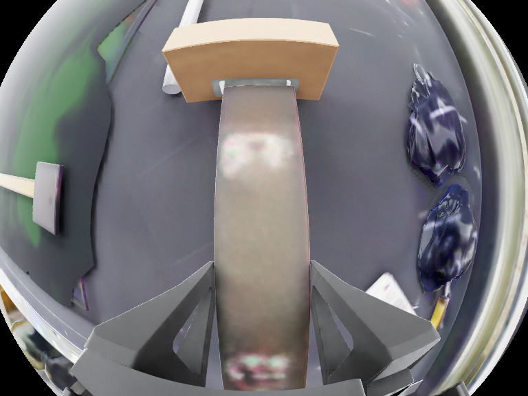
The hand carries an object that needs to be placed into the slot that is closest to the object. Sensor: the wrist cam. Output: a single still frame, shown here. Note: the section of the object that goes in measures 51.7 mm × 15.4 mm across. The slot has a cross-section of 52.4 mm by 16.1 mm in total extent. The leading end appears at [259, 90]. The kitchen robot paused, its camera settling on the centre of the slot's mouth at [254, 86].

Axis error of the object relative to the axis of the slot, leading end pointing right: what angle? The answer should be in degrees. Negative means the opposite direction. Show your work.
Leading end at [259, 90]
50 mm back along its center line: [259, 147]
If it were straight, that would be at [258, 148]
The difference has a component of 1.0 px right
At about 1.58 px/mm, that's 1.0 / 1.58 = 0.6 mm
Its back end leans asin(0.6 / 50) = 1° that way, so its leading end points left
Answer: -1
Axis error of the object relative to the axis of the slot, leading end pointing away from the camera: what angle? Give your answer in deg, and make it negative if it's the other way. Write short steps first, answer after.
Leading end at [259, 90]
50 mm back along its center line: [259, 147]
If it were straight, that would be at [258, 148]
The difference has a component of 0.6 px toward the camera
At about 0.71 px/mm, that's 0.6 / 0.71 = 0.8 mm
Its back end leans asin(0.8 / 50) = 1° that way, so its leading end points away from the camera
Answer: 1
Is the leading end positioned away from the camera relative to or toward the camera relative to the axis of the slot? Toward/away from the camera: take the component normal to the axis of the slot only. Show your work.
Leading end at [259, 90], slot at [254, 86]
Gap along the axis ≈ 2.6 mm
Pushed straight in, it lands at [259, 88]
Its miss has a component of 1.6 px away from the camera
Scale that way ≈ 0.88 px/mm
Offset = 1.6 / 0.88 = 1.8 mm
Answer: Away
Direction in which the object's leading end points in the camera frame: [-0.02, -0.97, 0.23]
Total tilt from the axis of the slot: 1 degree
